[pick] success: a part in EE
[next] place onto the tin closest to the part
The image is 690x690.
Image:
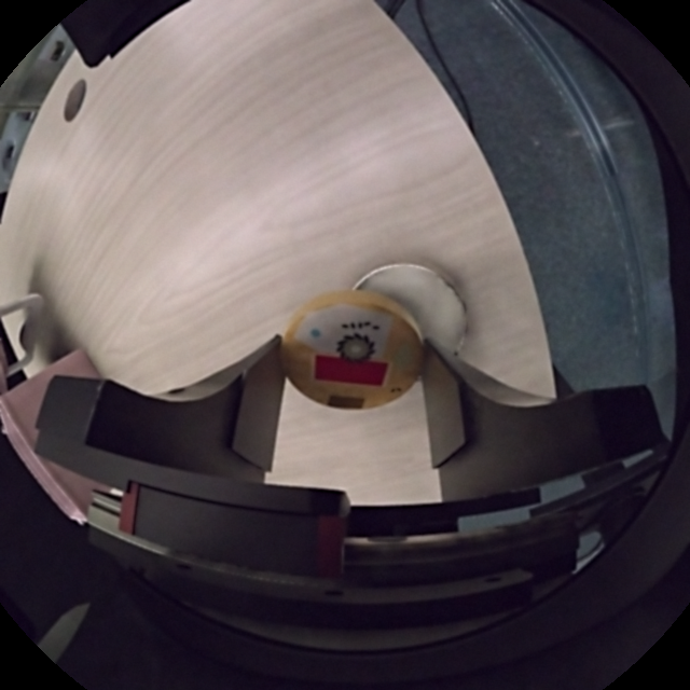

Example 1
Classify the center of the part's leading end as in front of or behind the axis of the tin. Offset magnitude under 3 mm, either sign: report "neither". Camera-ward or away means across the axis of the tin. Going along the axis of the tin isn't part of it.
Behind
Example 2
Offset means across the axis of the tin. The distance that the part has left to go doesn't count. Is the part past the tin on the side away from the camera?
Yes
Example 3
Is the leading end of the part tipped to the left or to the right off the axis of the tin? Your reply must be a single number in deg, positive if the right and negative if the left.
-11
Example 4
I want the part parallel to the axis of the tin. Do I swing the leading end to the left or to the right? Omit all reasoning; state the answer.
Right
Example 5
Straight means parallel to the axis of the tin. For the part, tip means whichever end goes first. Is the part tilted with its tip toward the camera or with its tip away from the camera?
It's tilted 12° with its tip toward the camera.
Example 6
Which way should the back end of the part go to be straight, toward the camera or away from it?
Toward the camera, by 12°.
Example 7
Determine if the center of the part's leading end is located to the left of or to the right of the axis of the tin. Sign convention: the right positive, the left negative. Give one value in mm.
-22
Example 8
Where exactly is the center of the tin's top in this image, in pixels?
(403, 327)
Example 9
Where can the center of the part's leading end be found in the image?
(352, 352)
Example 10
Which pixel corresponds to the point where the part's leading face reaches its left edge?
(282, 342)
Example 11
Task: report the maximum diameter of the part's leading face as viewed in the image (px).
140 px
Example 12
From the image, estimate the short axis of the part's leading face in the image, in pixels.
109 px
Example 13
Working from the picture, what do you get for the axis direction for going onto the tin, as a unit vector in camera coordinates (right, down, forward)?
[0.20, -0.41, 0.89]
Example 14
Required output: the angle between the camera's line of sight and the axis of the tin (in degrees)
21°
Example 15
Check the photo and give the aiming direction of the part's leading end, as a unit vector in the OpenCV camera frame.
[0.04, -0.62, 0.78]
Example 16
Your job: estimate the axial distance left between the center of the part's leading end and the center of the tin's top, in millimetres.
13 mm
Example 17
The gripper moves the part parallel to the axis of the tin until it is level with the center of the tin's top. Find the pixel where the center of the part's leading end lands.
(356, 341)
